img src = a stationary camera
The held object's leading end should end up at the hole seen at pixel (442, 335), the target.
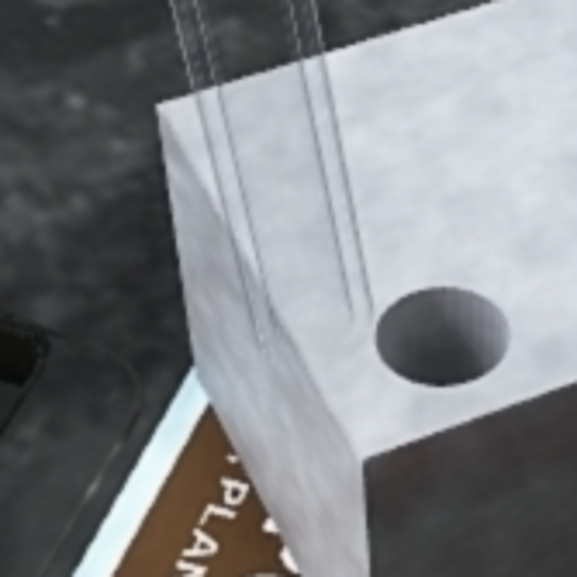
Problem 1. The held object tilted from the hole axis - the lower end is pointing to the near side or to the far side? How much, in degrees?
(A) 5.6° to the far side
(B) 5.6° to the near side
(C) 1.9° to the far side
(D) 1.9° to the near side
D
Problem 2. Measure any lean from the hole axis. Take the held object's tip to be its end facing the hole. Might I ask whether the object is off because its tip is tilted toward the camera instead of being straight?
Yes
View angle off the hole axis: 42.7°
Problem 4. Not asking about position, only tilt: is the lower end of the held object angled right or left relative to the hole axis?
Right
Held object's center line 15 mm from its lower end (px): [283, 186]
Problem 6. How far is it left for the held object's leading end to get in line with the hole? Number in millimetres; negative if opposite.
-10
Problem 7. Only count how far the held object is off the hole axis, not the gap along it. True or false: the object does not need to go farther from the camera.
False
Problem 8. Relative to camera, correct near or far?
Far
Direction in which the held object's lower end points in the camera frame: [0.09, 0.70, 0.71]
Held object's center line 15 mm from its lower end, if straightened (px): [301, 188]
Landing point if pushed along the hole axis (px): [316, 358]
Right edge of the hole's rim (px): [510, 332]
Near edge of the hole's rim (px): [446, 386]
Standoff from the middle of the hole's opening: 4 mm
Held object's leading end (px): [313, 323]
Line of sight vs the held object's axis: 45.5°
